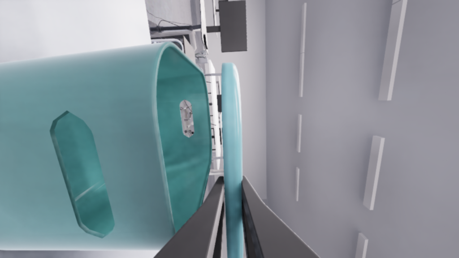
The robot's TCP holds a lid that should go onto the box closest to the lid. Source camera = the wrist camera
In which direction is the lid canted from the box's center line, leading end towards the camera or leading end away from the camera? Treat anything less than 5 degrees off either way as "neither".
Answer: neither
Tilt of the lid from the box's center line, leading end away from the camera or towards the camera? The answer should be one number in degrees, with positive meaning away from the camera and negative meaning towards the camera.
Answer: +1
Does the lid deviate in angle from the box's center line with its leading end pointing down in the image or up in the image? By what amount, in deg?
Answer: up, 2 degrees
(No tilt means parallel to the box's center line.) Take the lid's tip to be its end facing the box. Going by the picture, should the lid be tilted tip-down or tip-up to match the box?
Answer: tip-down
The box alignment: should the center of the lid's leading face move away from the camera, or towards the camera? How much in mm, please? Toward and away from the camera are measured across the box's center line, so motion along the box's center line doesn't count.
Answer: Unclear from this view: somewhere between 21.0 mm towards and 10.0 mm away. I'd look again from closer, or from another side.
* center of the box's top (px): (200, 130)
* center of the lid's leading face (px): (227, 141)
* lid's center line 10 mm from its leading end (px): (234, 140)
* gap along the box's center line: 34.5 mm
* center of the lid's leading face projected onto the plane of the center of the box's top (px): (202, 142)
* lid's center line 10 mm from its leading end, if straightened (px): (234, 140)
